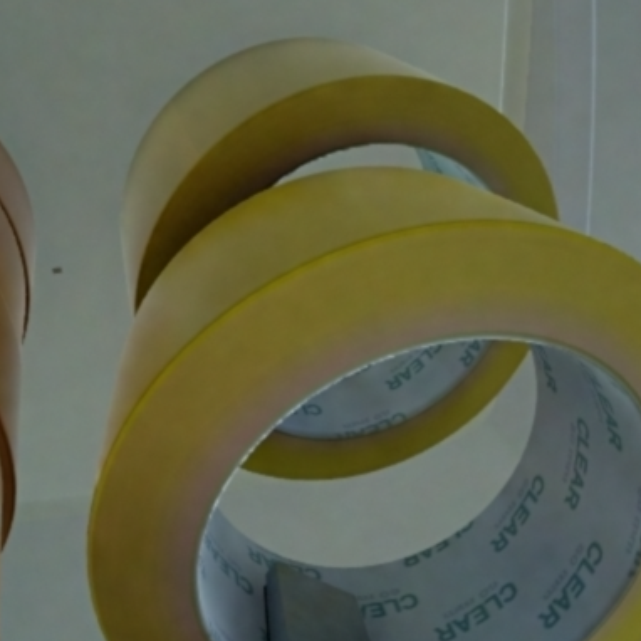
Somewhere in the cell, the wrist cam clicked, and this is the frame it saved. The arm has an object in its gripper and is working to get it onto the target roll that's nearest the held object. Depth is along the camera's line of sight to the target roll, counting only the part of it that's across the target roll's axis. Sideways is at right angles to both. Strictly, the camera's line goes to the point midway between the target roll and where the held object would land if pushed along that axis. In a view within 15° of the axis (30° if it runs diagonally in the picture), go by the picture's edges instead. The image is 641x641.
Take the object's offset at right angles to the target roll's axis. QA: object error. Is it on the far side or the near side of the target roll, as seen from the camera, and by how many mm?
Far side, 11.9 mm
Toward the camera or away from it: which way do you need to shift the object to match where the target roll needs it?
Toward
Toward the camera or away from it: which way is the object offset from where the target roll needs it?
Away
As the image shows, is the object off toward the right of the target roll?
No
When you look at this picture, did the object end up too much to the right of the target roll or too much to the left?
left
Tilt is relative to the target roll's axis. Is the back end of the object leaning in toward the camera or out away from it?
toward
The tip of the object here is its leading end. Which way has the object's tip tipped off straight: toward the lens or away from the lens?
Away from the lens, by 13°.
